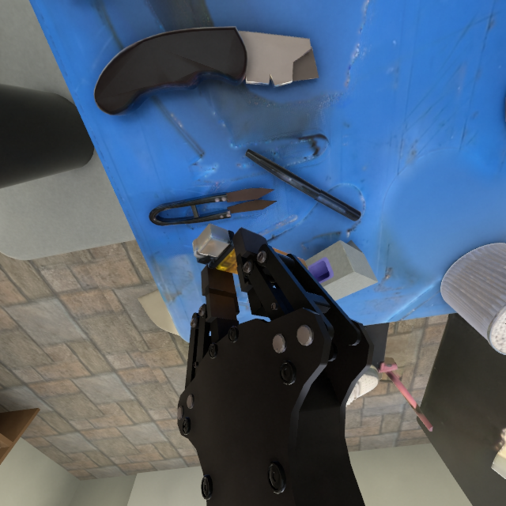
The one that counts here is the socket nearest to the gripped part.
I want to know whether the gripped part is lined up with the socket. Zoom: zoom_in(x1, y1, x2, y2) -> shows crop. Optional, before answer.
zoom_in(170, 210, 360, 400)
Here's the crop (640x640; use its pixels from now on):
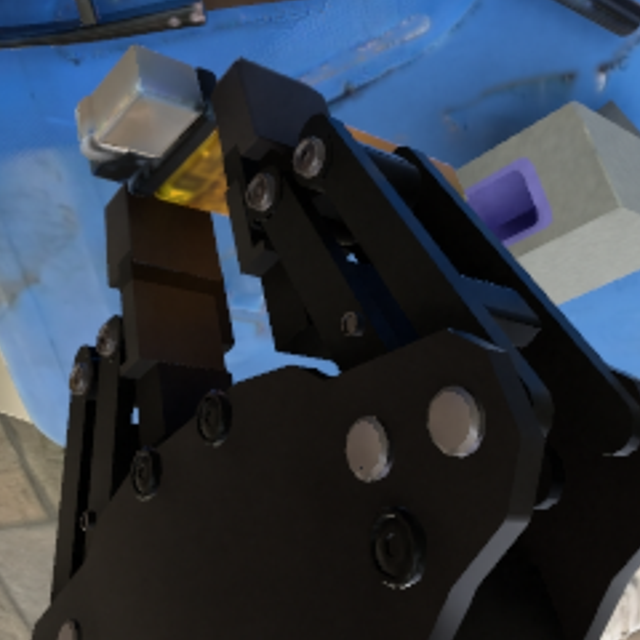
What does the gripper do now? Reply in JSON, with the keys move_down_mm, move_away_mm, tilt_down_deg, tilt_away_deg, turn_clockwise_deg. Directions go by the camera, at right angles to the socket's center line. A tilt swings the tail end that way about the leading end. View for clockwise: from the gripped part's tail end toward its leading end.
{"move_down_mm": -2.9, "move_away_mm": 9.2, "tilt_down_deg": 0, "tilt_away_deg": -2, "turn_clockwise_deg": 6}
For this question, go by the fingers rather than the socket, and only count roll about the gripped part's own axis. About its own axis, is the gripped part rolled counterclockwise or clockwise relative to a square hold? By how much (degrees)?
2° clockwise
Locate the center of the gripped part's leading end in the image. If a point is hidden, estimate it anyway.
(424, 212)
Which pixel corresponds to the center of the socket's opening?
(483, 218)
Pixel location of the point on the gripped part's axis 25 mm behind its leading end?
(346, 188)
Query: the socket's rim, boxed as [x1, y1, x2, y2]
[431, 166, 541, 269]
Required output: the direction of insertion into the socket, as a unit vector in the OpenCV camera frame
[0.72, 0.25, 0.65]
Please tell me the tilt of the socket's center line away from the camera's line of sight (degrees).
34
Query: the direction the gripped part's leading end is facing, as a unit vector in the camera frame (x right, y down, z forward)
[0.74, 0.25, 0.63]
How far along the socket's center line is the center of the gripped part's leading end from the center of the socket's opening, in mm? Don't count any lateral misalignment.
35.3 mm
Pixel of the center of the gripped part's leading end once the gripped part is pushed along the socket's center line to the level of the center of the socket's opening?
(510, 239)
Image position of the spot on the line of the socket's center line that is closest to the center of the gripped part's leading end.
(397, 190)
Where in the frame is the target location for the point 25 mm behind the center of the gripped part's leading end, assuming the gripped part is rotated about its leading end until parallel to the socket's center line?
(348, 189)
